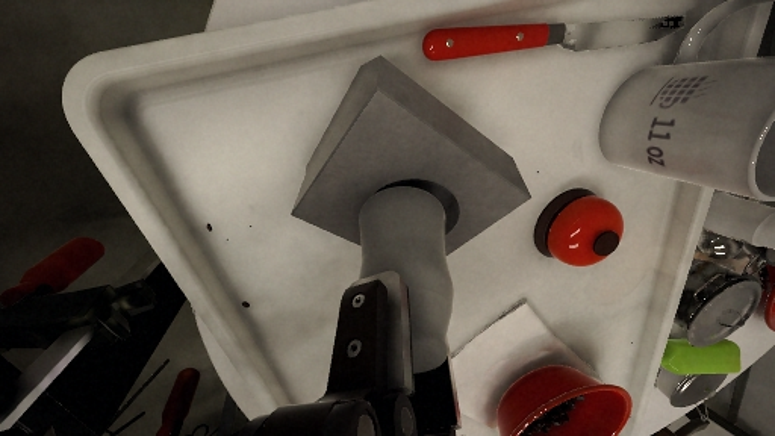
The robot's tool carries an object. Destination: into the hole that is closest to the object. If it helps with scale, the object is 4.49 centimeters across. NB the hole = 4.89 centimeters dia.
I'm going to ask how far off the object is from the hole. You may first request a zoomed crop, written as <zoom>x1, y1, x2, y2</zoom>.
<zoom>280, 90, 510, 320</zoom>
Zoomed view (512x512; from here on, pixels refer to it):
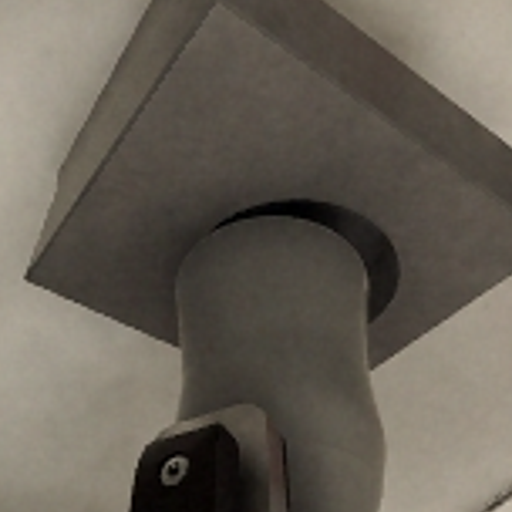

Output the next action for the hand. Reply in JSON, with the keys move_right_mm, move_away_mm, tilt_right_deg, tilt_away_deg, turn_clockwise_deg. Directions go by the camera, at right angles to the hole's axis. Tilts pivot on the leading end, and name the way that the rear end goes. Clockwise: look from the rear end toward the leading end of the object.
{"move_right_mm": 5.1, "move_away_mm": -1.5, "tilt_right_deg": -1, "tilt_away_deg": 4, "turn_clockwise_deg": 0}

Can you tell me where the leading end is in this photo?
(271,294)

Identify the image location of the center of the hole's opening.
(293,282)

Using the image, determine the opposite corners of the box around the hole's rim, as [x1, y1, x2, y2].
[189, 200, 399, 347]

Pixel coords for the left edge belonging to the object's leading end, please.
(176,298)

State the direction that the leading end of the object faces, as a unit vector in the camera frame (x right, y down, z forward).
[0.01, -0.66, 0.75]

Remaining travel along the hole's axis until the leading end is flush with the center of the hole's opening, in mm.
2 mm

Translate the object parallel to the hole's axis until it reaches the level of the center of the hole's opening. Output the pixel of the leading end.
(271,287)
